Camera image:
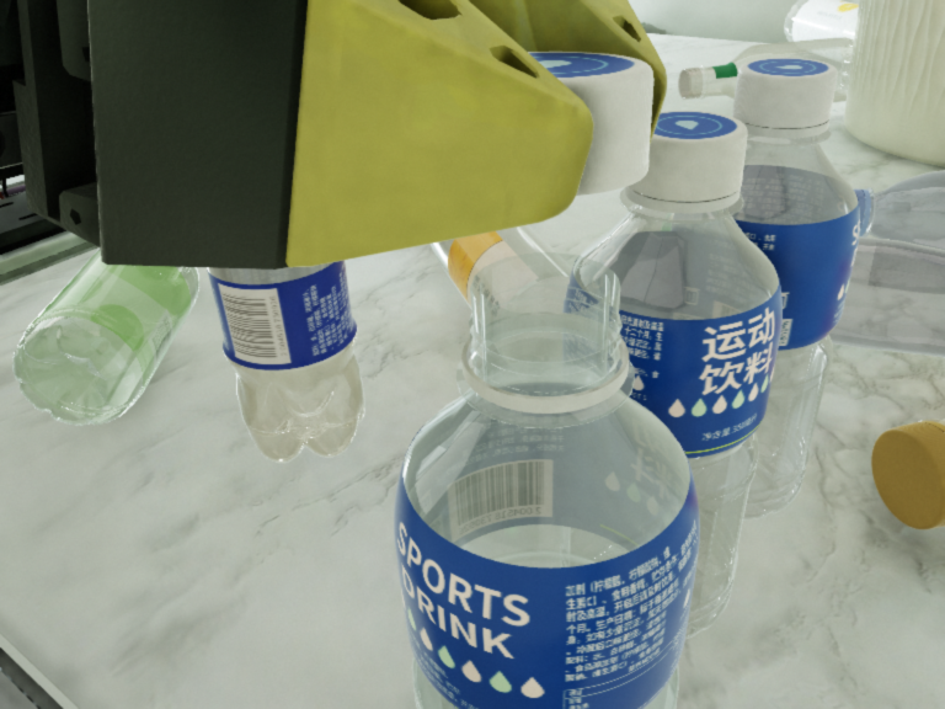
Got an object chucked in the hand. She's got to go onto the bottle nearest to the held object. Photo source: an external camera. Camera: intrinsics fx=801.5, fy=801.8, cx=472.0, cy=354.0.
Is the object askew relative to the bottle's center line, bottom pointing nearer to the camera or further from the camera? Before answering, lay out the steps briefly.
Bottom at [546, 167]
10 mm back along its center line: [547, 101]
If it were straight, that would be at [546, 102]
The difference has a component of 1.3 px further from the camera
At about 1.78 px/mm, that's 1.3 / 1.78 = 0.7 mm
Its top leans asin(0.7 / 10) = 4° that way, so its bottom points nearer to the camera
Answer: nearer

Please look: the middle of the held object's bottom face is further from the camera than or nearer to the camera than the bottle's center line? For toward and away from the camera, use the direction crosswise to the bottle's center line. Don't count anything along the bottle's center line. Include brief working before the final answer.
Bottom at [546, 167], bottle at [544, 283]
Gap along the axis ≈ 22.7 mm
Pushed straight on, it lands at [546, 297]
Its miss has a component of 13.8 px nearer to the camera
Scale that way ≈ 2.68 px/mm
Offset = 13.8 / 2.68 = 5.1 mm
Answer: nearer

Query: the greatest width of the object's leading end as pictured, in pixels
201

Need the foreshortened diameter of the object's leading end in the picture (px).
53

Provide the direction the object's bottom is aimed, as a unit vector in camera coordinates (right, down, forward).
[0.02, 0.88, 0.47]

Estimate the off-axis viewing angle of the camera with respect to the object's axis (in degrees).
75

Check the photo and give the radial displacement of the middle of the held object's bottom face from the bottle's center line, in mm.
5.1
